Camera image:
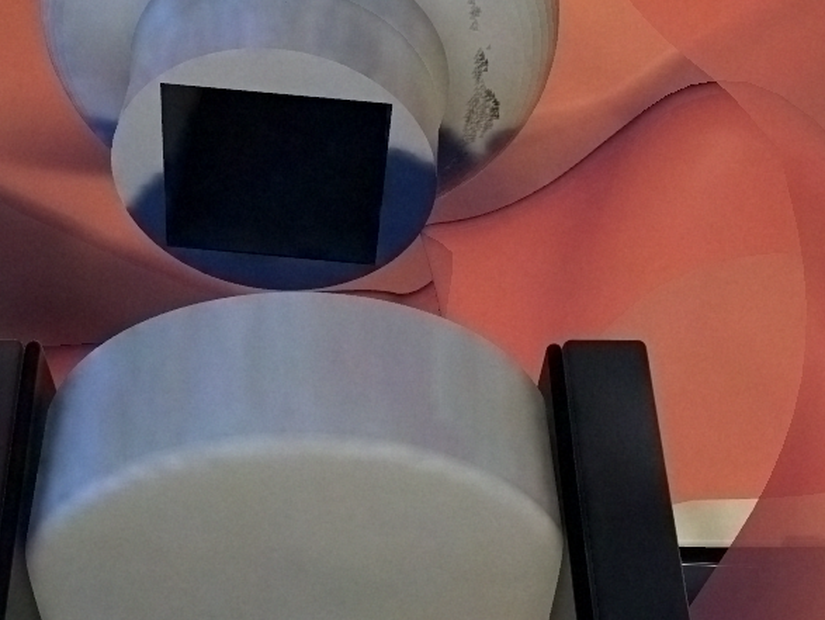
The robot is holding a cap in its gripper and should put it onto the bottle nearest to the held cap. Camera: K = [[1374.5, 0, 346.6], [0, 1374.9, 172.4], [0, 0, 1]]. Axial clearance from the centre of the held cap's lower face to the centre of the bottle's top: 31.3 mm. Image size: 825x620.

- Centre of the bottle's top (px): (273, 179)
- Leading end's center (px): (299, 454)
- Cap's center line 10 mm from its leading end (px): (298, 571)
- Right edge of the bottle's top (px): (435, 202)
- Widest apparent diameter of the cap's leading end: 507 px
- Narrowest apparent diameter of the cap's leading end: 287 px
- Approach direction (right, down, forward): [0.07, -0.67, 0.74]
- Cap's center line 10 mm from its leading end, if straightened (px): (286, 568)
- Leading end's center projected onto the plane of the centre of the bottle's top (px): (332, 183)

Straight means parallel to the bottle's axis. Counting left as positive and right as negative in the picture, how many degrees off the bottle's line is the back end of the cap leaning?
-5.2°

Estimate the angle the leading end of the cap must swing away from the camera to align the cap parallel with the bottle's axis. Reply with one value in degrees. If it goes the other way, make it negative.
2.0

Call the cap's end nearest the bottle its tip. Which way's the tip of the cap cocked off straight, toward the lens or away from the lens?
Toward

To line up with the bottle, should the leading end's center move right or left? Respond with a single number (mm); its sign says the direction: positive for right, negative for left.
-5.6
